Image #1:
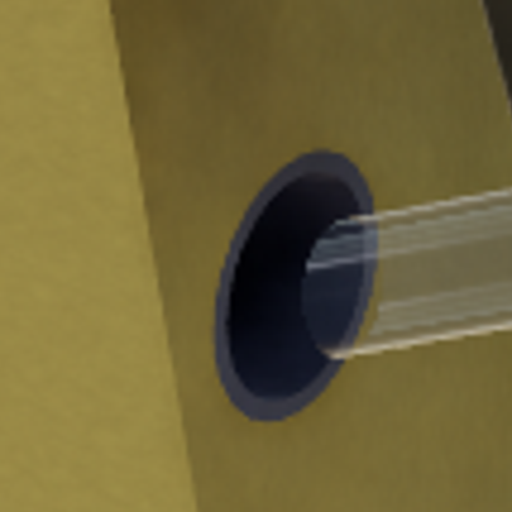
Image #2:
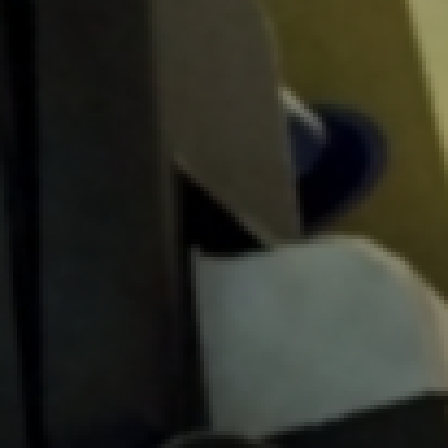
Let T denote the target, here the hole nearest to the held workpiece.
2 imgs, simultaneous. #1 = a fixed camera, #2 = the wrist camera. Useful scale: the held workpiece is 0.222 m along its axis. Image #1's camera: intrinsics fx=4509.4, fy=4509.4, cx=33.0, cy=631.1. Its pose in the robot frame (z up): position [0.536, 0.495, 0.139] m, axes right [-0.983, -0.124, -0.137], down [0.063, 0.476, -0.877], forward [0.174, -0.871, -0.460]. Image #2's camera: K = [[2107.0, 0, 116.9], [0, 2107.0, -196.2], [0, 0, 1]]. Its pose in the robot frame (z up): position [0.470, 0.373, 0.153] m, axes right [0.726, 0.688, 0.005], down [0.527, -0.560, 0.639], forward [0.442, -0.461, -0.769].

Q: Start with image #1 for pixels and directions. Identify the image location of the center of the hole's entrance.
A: [297, 285]

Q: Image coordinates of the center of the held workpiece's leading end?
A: [343, 287]

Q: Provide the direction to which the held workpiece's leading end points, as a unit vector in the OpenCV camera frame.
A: [-0.85, 0.12, 0.52]

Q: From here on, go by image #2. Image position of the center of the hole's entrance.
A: [278, 174]

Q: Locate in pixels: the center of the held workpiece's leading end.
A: [264, 156]

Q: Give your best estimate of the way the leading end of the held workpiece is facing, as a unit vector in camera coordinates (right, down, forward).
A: [0.48, 0.51, 0.72]

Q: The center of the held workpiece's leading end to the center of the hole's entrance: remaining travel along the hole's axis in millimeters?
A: 2 mm

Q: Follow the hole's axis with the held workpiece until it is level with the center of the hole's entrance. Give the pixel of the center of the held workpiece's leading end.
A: [276, 176]

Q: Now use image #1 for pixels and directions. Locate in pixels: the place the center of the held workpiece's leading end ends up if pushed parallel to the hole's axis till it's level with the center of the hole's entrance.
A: [299, 283]

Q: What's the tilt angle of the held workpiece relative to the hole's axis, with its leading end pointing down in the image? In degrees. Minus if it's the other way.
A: 15

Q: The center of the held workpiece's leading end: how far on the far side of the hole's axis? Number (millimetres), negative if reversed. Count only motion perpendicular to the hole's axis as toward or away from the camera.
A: 0

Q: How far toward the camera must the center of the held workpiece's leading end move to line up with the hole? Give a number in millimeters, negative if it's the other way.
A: 0

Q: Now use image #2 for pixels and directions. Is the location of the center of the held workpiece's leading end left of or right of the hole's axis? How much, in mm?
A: 0 mm
